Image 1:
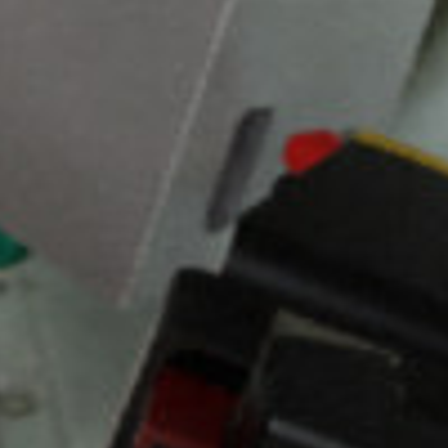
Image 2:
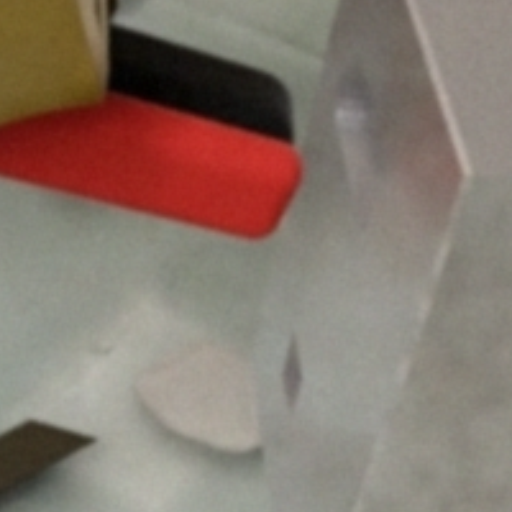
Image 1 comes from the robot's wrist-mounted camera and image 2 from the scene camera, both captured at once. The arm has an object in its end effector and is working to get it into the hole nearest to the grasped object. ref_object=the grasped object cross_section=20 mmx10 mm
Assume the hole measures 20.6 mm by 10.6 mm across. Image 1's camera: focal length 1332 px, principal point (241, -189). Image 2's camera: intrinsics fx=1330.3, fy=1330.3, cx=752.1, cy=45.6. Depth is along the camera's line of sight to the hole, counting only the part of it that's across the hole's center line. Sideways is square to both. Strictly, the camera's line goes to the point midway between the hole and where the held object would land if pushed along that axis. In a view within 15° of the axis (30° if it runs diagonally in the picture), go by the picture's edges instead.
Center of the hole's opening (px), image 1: (237, 171)
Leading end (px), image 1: (285, 179)
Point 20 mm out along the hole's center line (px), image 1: (349, 234)
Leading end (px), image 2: (288, 160)
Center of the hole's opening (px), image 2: (357, 133)
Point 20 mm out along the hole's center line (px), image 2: (146, 125)
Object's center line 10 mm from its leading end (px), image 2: (187, 131)
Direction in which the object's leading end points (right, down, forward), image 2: [0.80, 0.32, 0.50]
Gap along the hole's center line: 6.7 mm
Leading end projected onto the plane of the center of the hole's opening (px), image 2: (355, 161)
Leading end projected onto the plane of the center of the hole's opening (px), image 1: (249, 159)
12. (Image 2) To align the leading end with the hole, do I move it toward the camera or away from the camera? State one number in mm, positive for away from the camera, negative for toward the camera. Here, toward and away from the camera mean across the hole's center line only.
-0.4
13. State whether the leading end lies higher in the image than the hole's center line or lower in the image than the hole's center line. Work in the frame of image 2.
Lower
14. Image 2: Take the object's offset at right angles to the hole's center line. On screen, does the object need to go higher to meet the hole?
Yes
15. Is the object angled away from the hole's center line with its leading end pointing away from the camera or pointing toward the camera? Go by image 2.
Away
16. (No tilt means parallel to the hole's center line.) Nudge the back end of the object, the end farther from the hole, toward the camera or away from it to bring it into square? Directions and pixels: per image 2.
Away from it
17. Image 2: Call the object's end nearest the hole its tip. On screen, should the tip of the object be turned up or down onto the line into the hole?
up
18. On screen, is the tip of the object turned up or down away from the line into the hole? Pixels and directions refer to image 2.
down
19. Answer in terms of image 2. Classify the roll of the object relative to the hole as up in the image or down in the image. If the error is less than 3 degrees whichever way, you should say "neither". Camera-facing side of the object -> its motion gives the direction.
Up
